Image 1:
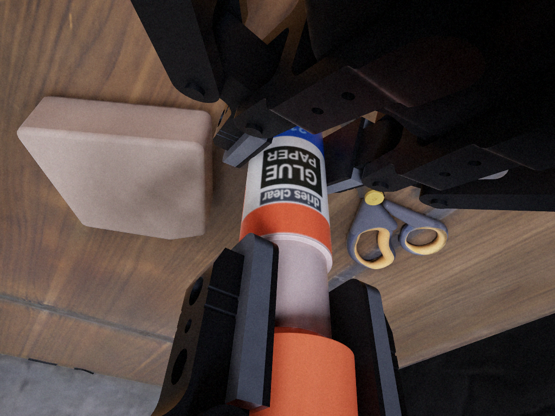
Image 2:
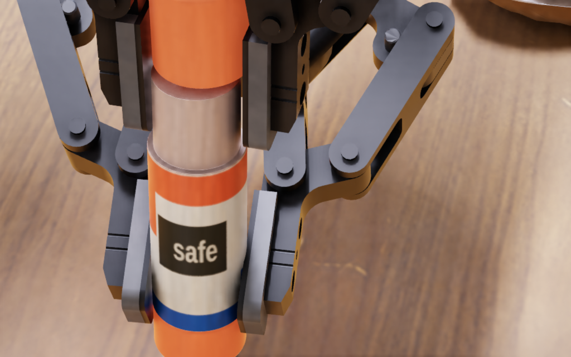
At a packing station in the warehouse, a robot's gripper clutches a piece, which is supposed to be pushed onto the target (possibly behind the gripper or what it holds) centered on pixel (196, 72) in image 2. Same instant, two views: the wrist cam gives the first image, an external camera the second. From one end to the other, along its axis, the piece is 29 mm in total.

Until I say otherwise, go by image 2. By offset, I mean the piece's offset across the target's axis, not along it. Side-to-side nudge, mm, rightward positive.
-2.0 mm
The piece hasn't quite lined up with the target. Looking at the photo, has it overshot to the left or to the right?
It has overshot to the right.
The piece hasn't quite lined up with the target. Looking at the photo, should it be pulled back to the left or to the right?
It should be pulled back to the left.
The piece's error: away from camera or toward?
Away from the camera.
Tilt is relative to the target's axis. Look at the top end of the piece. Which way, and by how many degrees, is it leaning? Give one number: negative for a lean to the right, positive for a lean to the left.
+2°
